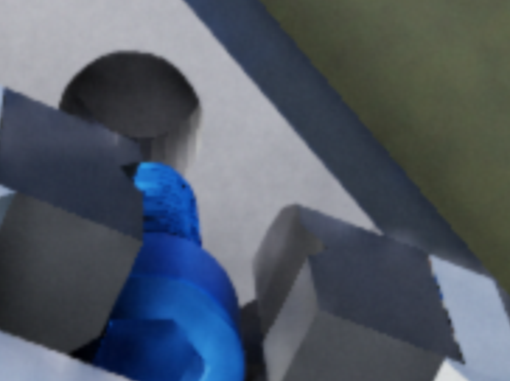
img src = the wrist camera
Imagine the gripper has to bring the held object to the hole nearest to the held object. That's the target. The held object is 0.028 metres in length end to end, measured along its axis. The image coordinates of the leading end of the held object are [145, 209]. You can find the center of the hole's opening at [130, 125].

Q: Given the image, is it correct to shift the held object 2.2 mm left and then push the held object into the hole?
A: Not yet. Swing the held object's rear end 3° left, pivoting on its leading end. Then make that move, and push it straight in.

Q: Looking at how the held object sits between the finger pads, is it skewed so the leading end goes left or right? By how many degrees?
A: Right, 3°
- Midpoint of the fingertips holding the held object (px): [162, 251]
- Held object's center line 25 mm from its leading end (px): [148, 350]
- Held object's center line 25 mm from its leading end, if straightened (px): [126, 344]
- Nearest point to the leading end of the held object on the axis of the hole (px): [117, 195]
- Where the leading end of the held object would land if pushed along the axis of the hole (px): [155, 137]
